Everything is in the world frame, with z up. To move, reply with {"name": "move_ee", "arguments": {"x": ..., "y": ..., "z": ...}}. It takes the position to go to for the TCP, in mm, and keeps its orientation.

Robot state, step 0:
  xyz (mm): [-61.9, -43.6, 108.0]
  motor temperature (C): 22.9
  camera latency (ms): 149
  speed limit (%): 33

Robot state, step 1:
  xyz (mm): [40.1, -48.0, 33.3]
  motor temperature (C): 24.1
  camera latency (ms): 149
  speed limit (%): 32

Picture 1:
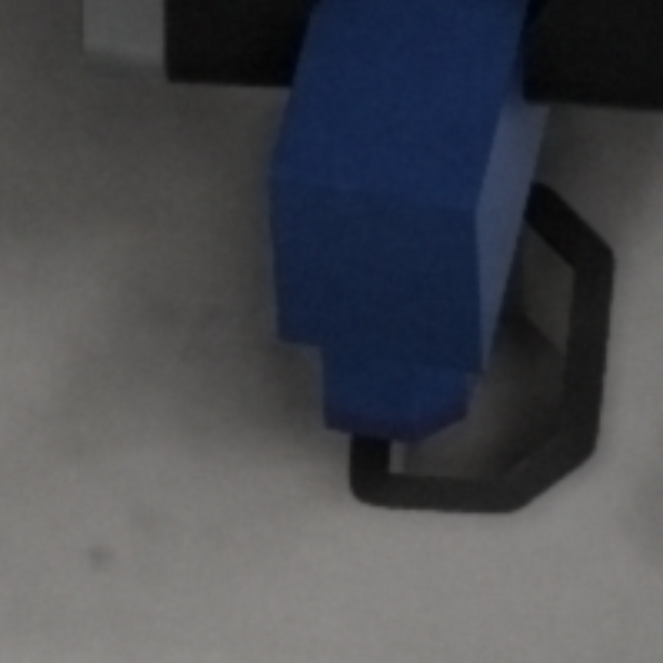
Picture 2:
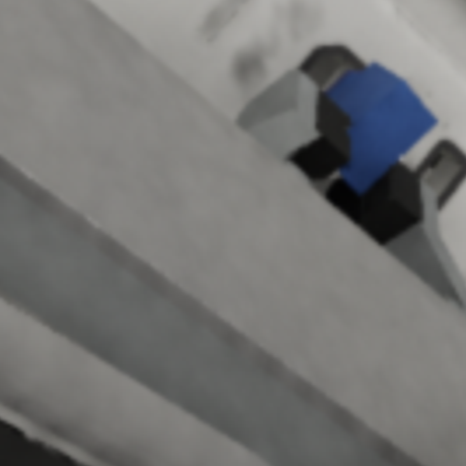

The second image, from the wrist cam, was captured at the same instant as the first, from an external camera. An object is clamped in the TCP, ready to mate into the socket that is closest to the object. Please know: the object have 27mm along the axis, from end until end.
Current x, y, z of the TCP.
[40.1, -48.0, 33.3]

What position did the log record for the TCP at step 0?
[-61.9, -43.6, 108.0]

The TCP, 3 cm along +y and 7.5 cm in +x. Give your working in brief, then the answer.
Now at [40.1, -48.0, 33.3]
Move by [75.0, 30.0, 0.0]
x: 40.1 + 75.0 = 115.1
y: -48.0 + 30.0 = -18.0
z: 33.3 + 0.0 = 33.3
Answer: {"name": "move_ee", "arguments": {"x": 115.1, "y": -18.0, "z": 33.3}}

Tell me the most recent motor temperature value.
24.1 C
